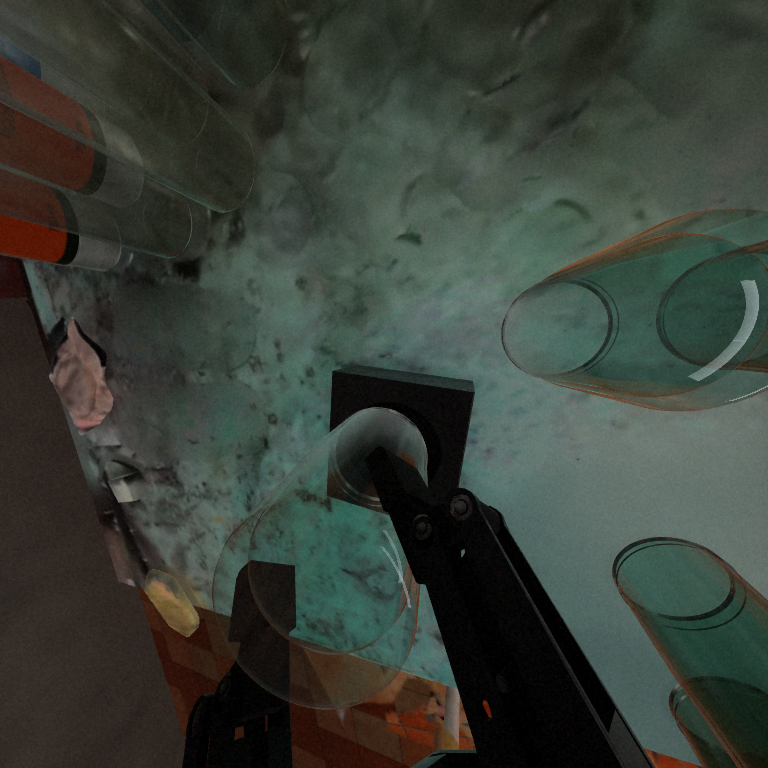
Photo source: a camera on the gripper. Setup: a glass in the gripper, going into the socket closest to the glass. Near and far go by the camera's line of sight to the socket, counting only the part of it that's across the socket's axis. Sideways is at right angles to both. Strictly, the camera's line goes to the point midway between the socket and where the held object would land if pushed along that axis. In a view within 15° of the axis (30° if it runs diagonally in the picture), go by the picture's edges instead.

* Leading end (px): [378, 454]
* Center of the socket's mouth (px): [391, 448]
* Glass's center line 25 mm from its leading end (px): [371, 468]
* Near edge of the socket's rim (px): [418, 411]
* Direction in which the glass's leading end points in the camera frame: [0.13, -0.05, 0.99]
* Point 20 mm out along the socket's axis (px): [382, 462]
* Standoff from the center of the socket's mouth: 7.5 mm
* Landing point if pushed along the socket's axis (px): [382, 449]
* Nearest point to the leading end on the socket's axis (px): [388, 453]

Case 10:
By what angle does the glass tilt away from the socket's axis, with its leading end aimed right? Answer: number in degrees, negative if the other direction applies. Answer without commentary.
-5

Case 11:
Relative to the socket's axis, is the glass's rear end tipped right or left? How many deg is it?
5° right

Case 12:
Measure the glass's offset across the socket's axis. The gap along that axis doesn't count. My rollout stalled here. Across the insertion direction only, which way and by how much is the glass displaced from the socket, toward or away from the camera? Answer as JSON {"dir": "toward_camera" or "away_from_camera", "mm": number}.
{"dir": "away_from_camera", "mm": 4.8}

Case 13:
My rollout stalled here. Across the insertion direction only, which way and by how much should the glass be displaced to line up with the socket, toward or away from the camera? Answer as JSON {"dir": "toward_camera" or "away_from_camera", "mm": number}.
{"dir": "toward_camera", "mm": 4.8}

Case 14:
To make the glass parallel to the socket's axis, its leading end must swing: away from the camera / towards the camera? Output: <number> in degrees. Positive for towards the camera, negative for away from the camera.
12

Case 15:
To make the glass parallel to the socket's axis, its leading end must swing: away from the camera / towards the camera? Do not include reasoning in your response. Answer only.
Towards
